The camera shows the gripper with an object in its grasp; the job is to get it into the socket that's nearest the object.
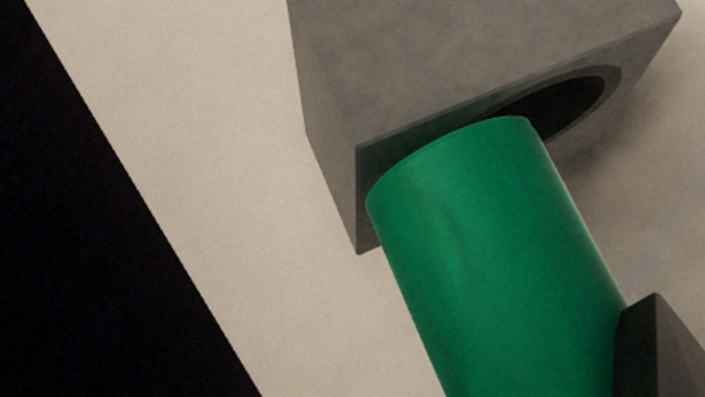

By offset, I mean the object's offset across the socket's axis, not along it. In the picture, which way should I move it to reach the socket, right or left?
right

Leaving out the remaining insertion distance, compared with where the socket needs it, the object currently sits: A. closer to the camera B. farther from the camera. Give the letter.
A

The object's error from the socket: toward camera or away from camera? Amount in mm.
Toward camera, 23 mm.

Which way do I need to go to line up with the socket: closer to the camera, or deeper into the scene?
Deeper into the scene.
